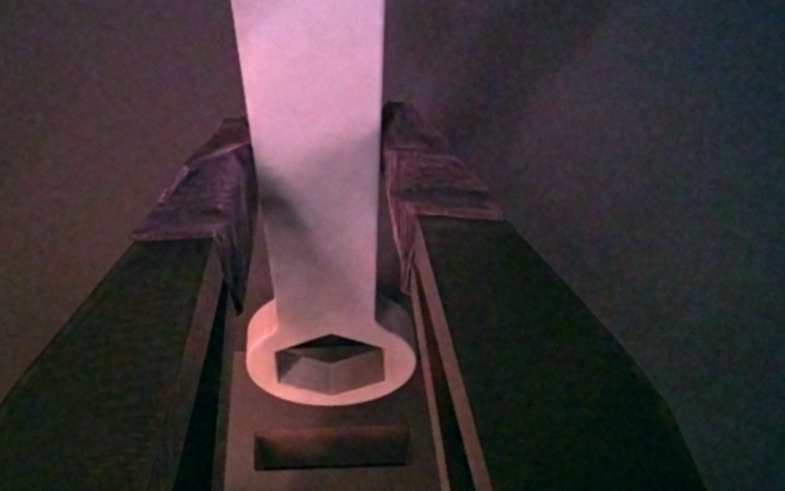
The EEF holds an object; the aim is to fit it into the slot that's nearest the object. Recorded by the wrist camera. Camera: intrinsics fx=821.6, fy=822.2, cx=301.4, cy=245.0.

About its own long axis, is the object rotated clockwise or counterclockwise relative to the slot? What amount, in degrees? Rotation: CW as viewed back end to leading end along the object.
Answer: 1° clockwise
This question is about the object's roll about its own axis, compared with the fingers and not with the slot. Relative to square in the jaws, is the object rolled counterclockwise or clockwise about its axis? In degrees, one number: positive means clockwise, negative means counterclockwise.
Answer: 0
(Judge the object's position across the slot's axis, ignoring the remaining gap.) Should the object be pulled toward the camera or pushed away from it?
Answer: pulled
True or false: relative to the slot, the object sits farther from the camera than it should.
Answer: True
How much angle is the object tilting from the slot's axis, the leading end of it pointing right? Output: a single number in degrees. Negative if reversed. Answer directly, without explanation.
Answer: 0
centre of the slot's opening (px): x=332, y=447
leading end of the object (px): x=333, y=388
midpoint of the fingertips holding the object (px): x=316, y=119
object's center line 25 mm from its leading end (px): x=329, y=334
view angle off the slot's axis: 24°
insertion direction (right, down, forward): [0.06, 0.61, 0.79]
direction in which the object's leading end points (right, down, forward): [0.06, 0.61, 0.79]
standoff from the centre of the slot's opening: 12 mm
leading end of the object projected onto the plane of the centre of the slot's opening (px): x=334, y=411
